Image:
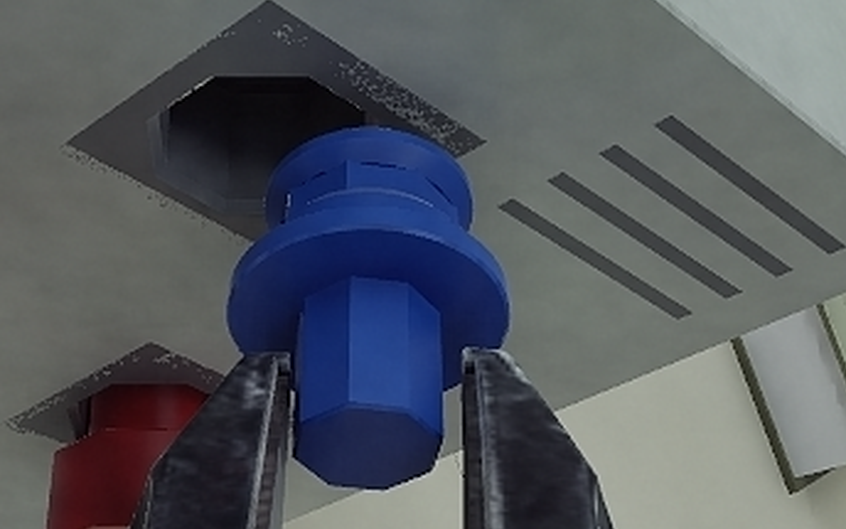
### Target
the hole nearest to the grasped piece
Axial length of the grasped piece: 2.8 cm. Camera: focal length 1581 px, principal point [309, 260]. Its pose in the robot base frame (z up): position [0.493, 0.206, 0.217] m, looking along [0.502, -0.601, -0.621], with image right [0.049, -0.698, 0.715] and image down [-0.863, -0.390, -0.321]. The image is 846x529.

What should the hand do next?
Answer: Swing the grasped piece's rear end 9 degrees away from the camera, pivoting on its leading end. Move the grasped piece 9.4 mm left and 2.2 mm away from the camera. Then push it straight in.
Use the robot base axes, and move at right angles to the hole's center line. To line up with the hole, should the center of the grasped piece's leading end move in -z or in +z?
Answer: -z
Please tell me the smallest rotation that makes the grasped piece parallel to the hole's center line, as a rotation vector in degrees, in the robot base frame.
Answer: [0, -5, 8]
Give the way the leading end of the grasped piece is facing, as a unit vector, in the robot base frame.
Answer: [0.98, -0.13, -0.15]
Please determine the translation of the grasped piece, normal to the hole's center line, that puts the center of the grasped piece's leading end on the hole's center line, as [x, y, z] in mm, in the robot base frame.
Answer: [-0.5, 5.0, -8.3]
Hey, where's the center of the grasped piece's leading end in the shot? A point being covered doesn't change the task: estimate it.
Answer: [368, 187]
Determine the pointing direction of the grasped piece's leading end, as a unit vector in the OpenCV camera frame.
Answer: [0.03, -0.74, 0.67]
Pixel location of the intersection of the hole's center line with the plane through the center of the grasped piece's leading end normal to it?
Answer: [262, 201]
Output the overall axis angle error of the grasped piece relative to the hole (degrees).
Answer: 9 degrees
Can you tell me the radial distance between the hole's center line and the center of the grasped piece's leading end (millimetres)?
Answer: 9.7 mm
